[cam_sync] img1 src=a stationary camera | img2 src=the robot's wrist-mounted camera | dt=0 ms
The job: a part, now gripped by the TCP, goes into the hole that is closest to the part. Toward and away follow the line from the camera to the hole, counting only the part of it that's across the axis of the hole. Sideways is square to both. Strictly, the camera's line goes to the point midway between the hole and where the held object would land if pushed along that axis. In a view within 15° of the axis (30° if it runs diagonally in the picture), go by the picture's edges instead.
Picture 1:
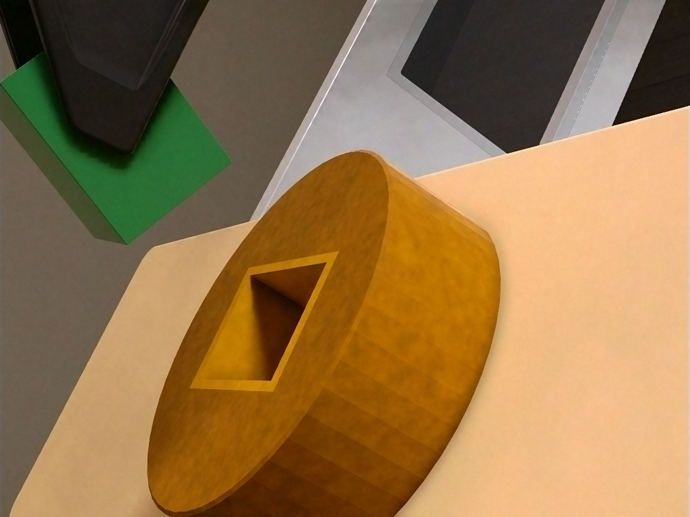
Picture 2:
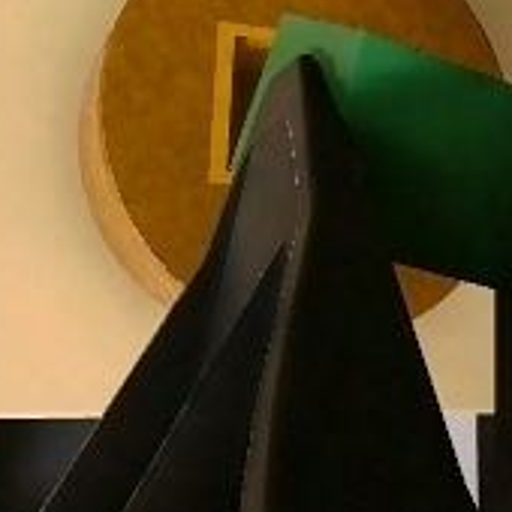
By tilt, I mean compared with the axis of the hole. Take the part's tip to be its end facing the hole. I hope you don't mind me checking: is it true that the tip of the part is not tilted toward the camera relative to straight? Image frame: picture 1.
No

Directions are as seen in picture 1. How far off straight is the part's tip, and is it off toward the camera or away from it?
5°, toward the camera

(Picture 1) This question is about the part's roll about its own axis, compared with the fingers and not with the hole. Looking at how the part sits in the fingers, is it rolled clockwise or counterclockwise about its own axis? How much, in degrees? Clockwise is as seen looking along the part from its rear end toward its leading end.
1° clockwise

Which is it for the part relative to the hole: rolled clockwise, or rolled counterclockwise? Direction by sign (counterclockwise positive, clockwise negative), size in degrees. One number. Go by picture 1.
-11

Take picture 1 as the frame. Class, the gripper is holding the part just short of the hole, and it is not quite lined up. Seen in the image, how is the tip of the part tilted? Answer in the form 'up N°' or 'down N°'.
down 21°

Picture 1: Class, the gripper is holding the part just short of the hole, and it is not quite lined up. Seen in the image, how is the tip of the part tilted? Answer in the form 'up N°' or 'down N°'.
down 21°

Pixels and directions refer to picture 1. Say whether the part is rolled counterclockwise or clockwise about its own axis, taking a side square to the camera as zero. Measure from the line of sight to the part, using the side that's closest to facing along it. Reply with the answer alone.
Counterclockwise

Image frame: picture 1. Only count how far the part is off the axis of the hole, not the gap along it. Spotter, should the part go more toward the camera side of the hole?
No

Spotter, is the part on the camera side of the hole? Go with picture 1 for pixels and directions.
Yes
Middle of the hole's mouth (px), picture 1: (259, 323)
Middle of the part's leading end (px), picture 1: (159, 202)
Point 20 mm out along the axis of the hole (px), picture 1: (183, 278)
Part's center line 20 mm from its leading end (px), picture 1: (98, 123)
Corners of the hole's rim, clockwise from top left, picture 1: (250, 275), (326, 262), (270, 380), (199, 379)
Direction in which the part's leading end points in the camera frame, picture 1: [0.57, 0.78, 0.26]
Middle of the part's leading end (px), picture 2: (362, 123)
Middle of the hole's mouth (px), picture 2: (324, 112)
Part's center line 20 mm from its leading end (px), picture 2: (410, 148)
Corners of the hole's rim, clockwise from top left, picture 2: (234, 34), (411, 59), (411, 187), (226, 171)
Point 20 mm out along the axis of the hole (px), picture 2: (364, 89)
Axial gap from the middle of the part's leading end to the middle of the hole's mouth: 33.7 mm
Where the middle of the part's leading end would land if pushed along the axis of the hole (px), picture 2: (293, 157)
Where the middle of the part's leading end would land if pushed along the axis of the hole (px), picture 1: (291, 282)

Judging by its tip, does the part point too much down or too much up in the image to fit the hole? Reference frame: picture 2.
up

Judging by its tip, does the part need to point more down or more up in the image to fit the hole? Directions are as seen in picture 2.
down
